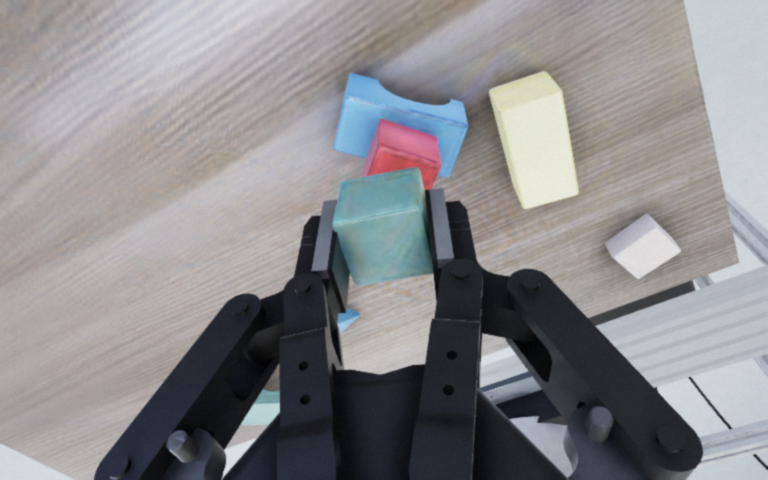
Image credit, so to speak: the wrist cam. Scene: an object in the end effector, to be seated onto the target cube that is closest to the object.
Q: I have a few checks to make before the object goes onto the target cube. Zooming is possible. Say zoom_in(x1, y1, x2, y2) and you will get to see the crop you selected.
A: zoom_in(260, 30, 500, 270)
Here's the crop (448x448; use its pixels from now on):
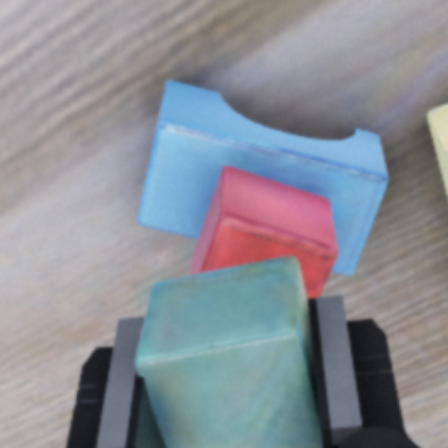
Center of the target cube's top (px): (260, 286)
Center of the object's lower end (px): (239, 326)
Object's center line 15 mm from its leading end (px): (238, 368)
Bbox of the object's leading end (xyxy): [148, 250, 324, 393]
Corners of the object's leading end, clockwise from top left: (148, 280), (298, 250), (324, 369), (187, 393)
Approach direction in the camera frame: [0.01, -0.61, 0.79]
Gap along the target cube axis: 26.5 mm
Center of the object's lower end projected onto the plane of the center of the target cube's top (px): (239, 264)
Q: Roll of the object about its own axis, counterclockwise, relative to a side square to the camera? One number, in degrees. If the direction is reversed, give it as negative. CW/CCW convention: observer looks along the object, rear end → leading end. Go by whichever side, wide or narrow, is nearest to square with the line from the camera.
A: 14.9
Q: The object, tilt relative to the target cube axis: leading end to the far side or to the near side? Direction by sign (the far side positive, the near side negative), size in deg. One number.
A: 0.3
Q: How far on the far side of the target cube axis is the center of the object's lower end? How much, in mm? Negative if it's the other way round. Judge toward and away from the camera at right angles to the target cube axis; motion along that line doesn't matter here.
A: -6.1
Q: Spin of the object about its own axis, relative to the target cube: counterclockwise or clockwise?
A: Counterclockwise
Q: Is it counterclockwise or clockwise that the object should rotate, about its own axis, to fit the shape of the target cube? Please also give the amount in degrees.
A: Clockwise, 32.6°
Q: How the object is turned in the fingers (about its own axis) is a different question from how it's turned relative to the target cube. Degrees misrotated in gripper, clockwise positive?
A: -5.5°
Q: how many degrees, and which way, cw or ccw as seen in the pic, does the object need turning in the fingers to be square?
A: 5.5° cw
